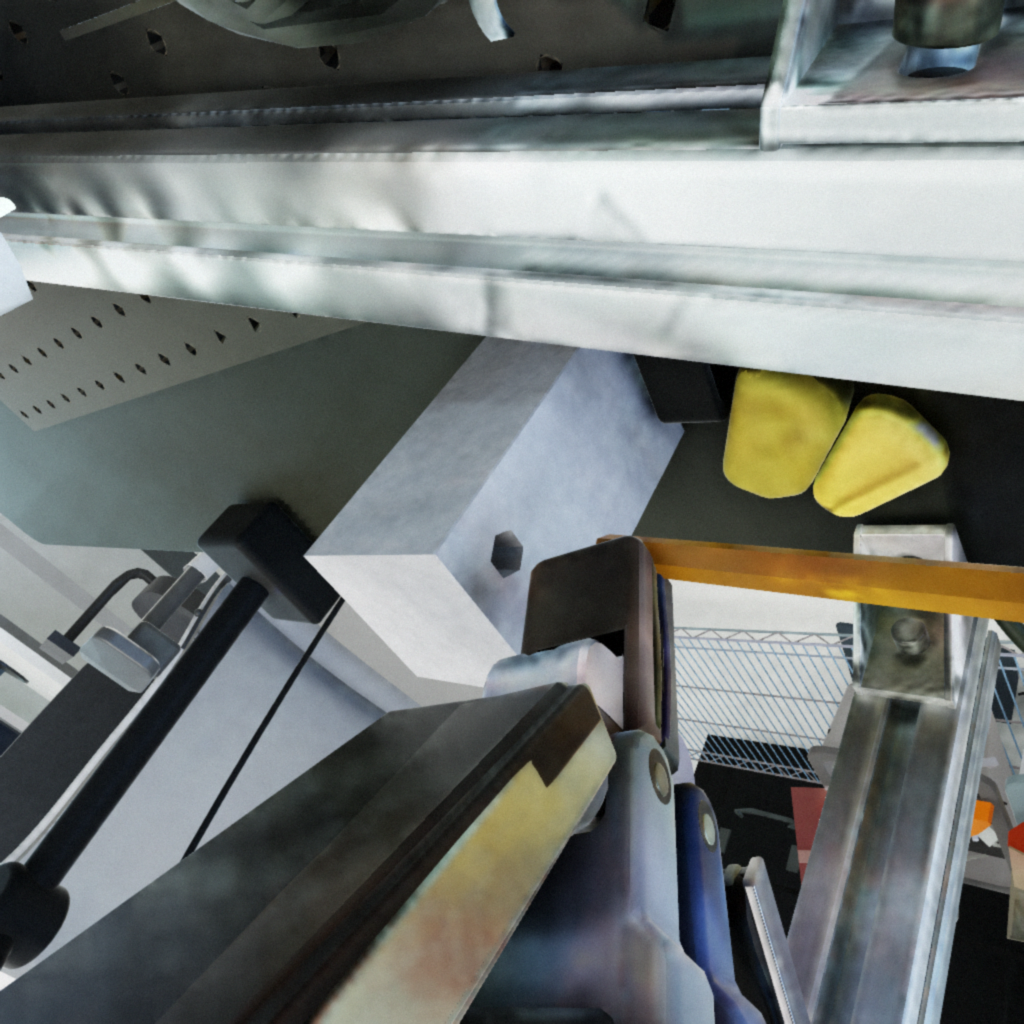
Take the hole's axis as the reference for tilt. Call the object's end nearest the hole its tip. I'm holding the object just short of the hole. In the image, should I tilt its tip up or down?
Down
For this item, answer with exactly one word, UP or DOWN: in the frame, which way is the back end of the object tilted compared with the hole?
DOWN
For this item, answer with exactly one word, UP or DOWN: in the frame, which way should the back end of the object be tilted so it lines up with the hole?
UP
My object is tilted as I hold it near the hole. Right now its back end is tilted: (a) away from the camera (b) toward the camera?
b
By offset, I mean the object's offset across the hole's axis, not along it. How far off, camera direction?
4.7 mm too close to the camera.
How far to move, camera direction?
4.7 mm away from the camera.
